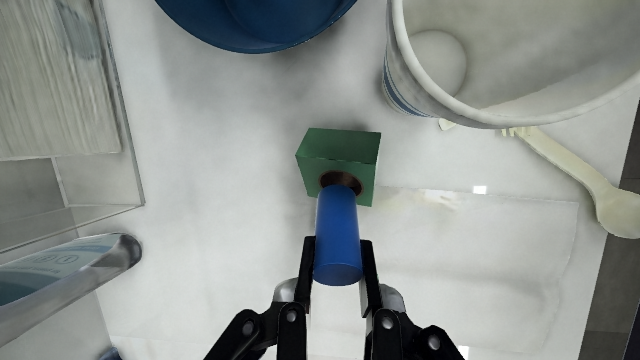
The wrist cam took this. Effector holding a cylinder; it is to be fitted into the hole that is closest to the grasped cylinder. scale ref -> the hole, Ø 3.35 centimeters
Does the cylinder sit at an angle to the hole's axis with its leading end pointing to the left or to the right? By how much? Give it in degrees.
12° left
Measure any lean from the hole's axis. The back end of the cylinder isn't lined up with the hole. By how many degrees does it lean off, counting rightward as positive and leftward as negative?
+12°
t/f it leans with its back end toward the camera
true
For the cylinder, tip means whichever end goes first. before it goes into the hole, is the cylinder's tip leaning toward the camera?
no
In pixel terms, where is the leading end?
[336, 197]
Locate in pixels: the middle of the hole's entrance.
[340, 185]
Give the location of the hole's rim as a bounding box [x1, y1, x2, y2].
[320, 171, 361, 198]
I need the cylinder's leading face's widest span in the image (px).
38
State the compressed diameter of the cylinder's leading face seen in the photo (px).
26
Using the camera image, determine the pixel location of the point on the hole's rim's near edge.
[344, 172]
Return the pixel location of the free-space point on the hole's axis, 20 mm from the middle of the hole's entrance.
[334, 206]
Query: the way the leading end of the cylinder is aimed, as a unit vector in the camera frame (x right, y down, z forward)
[0.05, -0.66, 0.75]
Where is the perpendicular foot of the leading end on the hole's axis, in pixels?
[337, 195]
